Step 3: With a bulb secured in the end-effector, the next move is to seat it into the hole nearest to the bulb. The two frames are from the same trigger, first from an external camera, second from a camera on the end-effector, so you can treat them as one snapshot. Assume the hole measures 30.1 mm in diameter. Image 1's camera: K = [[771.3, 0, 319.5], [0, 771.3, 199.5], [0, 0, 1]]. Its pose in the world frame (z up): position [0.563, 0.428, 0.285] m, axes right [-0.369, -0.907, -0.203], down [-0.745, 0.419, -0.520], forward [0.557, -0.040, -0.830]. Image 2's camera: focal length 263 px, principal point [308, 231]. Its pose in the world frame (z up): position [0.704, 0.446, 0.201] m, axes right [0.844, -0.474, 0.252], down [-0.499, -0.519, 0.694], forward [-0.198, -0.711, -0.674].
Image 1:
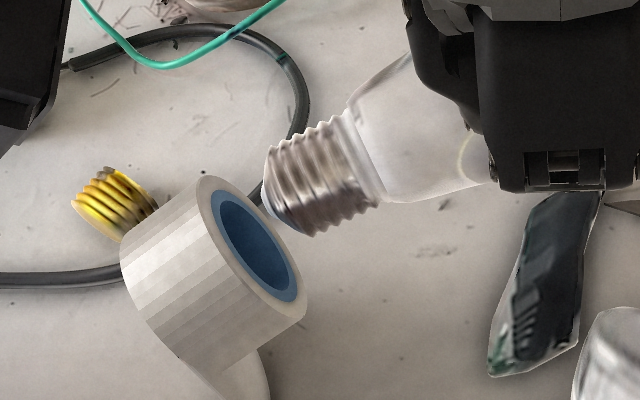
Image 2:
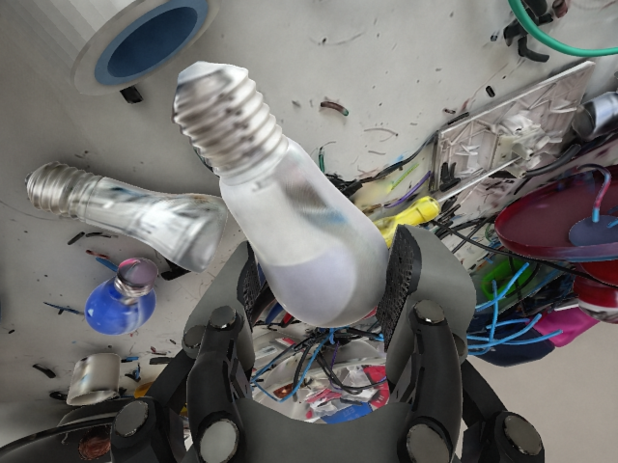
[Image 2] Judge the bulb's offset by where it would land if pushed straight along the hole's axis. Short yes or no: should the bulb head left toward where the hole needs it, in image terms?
Yes
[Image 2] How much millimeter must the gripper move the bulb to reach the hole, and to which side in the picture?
3.8 mm to the left
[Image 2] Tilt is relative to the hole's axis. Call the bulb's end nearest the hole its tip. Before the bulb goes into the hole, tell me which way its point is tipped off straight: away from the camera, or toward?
Toward
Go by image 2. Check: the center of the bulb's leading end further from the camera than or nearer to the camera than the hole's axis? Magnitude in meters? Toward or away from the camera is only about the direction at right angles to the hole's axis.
nearer, 0.0064 m
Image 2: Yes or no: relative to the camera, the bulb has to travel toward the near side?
No
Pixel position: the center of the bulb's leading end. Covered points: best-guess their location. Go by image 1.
[266, 204]
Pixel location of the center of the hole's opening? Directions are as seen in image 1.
[255, 244]
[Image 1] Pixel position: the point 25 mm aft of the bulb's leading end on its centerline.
[348, 165]
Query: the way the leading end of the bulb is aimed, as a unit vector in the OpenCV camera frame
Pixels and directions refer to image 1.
[-0.90, 0.42, 0.11]
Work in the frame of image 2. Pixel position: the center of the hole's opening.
[154, 44]
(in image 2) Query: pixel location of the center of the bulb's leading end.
[188, 67]
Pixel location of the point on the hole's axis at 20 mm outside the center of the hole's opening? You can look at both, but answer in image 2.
[205, 111]
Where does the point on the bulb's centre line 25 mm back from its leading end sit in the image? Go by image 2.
[242, 144]
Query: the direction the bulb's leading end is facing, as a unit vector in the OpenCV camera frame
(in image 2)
[-0.44, -0.64, -0.63]
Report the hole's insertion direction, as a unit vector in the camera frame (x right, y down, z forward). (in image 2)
[-0.53, -0.71, -0.46]
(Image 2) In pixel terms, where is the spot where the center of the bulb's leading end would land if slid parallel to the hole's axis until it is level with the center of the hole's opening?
[160, 29]
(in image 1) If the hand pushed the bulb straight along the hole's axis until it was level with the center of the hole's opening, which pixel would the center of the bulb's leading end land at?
[238, 224]
